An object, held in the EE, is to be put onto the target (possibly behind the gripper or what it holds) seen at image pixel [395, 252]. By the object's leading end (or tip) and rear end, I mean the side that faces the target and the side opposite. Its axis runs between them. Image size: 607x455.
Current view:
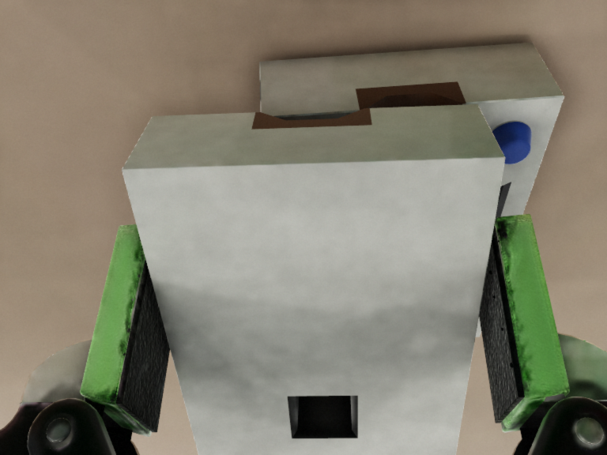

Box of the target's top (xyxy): [258, 94, 567, 352]
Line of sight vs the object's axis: 42.1°
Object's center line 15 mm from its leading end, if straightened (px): (326, 347)
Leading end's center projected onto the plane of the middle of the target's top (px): (316, 243)
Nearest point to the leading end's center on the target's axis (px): (406, 302)

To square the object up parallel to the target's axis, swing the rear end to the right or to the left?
Right

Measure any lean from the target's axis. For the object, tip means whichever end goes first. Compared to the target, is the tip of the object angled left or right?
Right.

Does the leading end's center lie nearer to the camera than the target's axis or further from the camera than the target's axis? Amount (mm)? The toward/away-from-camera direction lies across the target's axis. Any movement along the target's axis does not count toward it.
9.3 mm nearer

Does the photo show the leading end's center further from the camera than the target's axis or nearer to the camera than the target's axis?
Nearer

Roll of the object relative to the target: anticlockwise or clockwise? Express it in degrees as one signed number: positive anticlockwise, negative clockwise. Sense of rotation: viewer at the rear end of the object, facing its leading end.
0.5

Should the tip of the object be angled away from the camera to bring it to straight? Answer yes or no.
no

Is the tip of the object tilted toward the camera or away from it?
away
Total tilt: 13.8°
